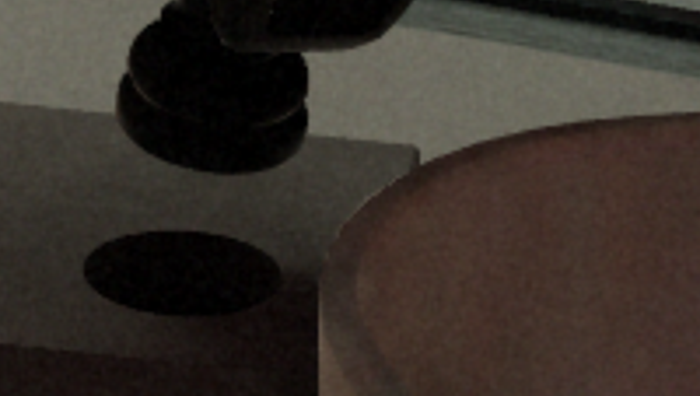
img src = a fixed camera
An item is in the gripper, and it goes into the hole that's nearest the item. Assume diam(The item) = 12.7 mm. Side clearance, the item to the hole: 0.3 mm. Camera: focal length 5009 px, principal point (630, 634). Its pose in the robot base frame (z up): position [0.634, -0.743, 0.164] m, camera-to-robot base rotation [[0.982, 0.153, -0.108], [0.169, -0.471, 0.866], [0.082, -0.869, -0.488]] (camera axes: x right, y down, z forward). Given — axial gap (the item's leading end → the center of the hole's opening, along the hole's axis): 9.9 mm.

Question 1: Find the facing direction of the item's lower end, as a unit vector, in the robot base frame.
[-0.12, 0.07, -0.99]

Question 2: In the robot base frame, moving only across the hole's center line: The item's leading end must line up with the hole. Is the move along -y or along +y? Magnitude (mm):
1.8 mm -y

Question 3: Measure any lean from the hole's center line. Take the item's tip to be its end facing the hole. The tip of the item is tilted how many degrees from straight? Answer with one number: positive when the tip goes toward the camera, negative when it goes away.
-5.4°

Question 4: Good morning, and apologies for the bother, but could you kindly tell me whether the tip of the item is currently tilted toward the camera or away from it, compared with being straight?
Away

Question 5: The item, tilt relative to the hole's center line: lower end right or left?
left

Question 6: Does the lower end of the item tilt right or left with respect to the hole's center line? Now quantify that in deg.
5.7° left

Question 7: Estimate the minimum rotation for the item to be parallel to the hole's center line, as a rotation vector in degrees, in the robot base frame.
[-4, -7, 0]

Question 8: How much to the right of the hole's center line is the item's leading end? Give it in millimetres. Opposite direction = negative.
1.3

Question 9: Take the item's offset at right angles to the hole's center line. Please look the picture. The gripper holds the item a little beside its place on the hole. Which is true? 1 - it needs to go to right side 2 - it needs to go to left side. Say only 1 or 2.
2
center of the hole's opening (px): (182, 272)
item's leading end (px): (209, 129)
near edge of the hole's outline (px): (180, 316)
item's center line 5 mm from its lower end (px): (219, 63)
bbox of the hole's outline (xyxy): [82, 230, 282, 316]
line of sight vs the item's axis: 60.9°
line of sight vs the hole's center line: 64.5°
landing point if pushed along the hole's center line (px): (203, 264)
